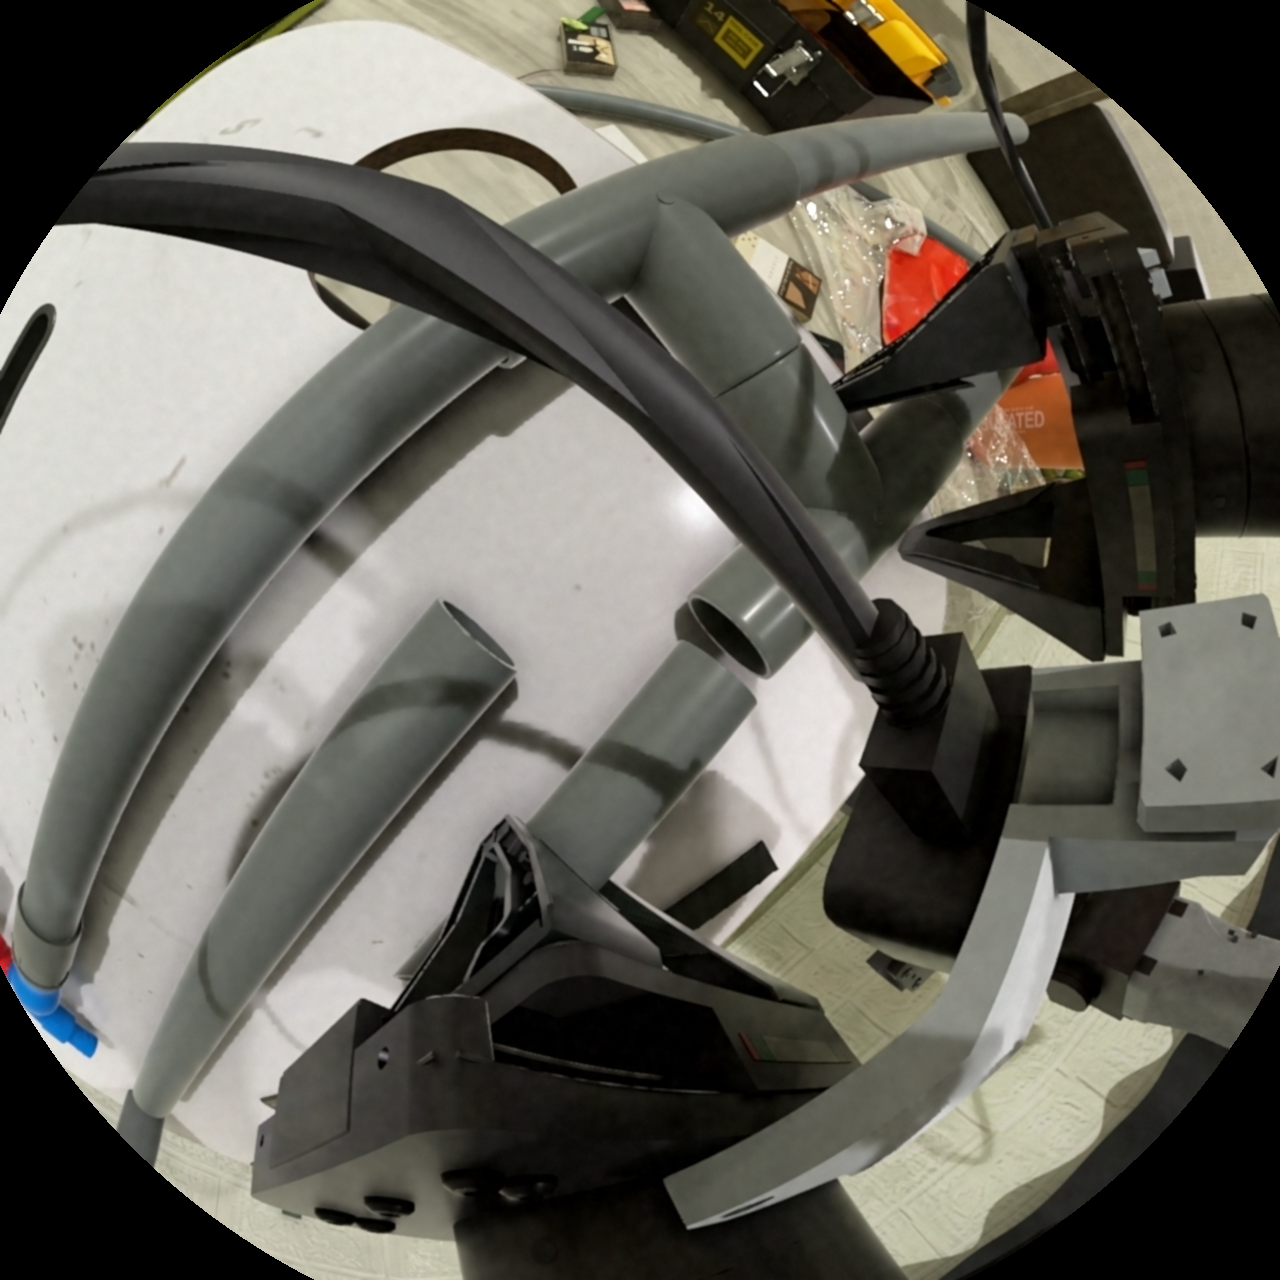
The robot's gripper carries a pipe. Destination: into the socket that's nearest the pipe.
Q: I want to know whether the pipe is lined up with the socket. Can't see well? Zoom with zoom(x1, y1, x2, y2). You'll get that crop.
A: zoom(530, 550, 910, 930)
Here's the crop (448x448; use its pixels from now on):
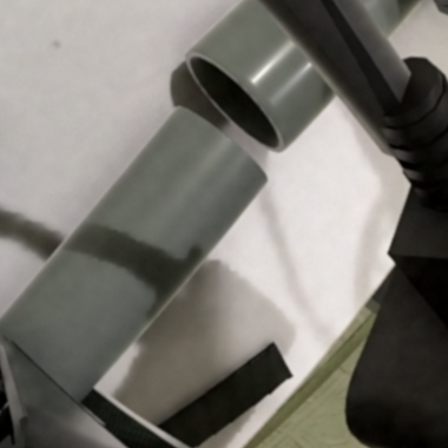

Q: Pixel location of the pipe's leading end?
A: (222, 144)

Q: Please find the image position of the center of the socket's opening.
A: (234, 102)

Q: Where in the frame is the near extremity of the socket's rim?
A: (245, 89)

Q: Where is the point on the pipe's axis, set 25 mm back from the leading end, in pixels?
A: (150, 231)

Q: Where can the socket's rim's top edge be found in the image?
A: (191, 59)

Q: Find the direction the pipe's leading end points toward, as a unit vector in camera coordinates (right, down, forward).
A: [0.64, -0.76, 0.10]

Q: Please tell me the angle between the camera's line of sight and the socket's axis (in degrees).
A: 75.9

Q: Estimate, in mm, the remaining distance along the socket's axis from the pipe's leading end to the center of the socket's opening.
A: 9.1 mm

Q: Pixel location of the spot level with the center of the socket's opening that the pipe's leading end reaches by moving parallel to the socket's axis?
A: (250, 116)

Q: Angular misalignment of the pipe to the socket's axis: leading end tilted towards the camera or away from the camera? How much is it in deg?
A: 1.8° towards

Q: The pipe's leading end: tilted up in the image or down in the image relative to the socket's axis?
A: Up

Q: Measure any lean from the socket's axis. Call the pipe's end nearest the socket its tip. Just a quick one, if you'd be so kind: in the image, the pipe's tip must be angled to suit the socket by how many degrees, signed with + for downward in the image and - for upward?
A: +6.9°
